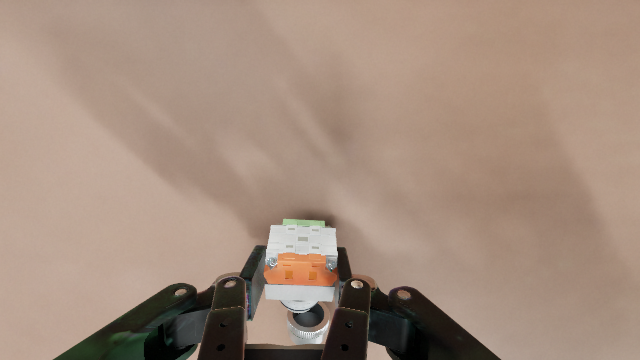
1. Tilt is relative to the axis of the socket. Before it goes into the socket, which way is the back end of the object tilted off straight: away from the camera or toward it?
The back end is tilted 14.9° toward the camera.
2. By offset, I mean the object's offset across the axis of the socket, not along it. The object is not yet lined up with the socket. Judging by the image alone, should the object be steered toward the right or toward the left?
Toward the right
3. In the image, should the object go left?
No
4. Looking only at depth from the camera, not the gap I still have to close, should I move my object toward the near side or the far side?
Toward the far side.
